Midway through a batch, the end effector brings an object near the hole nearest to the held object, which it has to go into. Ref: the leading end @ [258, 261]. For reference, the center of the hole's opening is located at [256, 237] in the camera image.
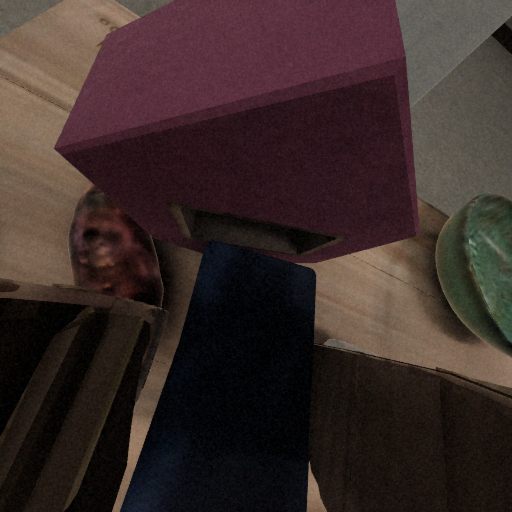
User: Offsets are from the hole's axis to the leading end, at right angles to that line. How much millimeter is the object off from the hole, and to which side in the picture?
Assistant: 2 mm to the right
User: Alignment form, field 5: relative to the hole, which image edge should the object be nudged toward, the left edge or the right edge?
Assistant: Left edge
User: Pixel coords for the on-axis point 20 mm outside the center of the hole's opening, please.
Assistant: [253, 280]
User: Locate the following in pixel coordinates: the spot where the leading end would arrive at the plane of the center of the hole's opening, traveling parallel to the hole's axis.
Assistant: [259, 249]
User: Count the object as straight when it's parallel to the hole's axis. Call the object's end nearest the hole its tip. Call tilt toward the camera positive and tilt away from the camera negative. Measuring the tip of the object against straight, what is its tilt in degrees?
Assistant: -7°
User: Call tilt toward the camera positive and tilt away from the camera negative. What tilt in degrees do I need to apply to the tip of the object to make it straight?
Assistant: +7°
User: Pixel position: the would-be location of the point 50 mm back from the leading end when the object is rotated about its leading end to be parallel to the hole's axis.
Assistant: [249, 358]
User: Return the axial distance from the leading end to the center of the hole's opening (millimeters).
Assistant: 7 mm
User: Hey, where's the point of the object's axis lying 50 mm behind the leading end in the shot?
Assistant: [238, 360]
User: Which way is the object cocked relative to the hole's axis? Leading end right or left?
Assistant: Right
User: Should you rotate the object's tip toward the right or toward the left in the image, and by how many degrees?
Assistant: Toward the left, 6°
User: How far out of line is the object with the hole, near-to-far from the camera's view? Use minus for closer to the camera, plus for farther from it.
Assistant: +19 mm
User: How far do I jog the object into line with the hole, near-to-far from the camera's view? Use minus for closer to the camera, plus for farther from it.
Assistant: -19 mm
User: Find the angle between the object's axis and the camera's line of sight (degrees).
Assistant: 71 degrees
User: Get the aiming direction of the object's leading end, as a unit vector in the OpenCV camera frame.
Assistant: [0.19, -0.92, 0.35]
